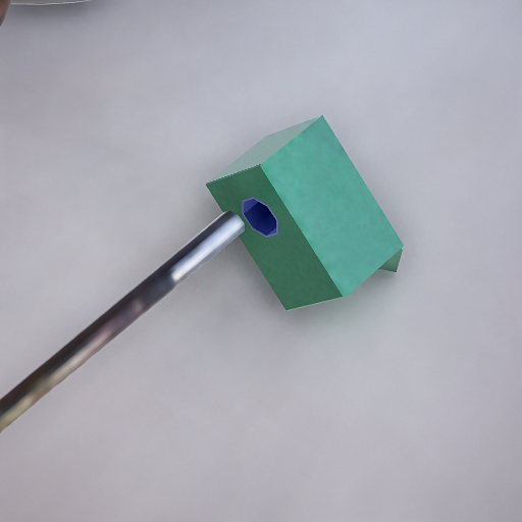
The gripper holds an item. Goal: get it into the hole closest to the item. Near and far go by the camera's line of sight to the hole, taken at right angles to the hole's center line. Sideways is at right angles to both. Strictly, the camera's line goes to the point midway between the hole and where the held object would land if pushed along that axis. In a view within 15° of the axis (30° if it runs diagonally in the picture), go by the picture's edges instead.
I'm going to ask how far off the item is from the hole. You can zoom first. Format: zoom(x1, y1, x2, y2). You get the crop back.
zoom(180, 160, 310, 290)
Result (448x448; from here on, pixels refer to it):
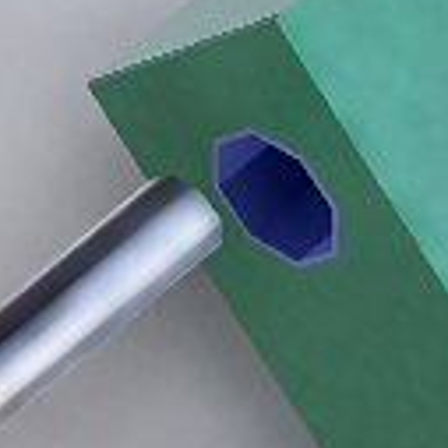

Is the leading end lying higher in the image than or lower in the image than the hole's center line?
Higher

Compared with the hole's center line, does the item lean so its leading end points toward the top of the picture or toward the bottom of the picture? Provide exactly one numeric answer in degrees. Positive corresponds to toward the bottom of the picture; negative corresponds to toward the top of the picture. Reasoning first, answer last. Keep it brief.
Leading end at (190, 208)
20 mm back along its center line: (27, 343)
If it were straight, that would be at (29, 339)
The difference has a component of 2.0 px toward the bottom of the picture
At about 12.26 px/mm, that's 2.0 / 12.26 = 0.2 mm
Its rear end leans asin(0.2 / 20) = 1° that way, so its leading end points toward the top of the picture
=> -1

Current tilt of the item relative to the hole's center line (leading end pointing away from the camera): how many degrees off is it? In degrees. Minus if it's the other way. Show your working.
If it were straight, the item would be seen about 58° from end-on
It's seen about 60° from end-on
Its rear end leans 60 - 58 = 2° further from the camera, so its leading end points nearer to the camera
=> -2

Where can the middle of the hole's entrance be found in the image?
(275, 198)

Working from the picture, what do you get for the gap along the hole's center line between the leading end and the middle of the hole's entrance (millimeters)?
6.6

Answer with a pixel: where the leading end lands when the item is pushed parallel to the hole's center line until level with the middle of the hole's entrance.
(242, 166)

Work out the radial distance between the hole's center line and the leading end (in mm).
3.9
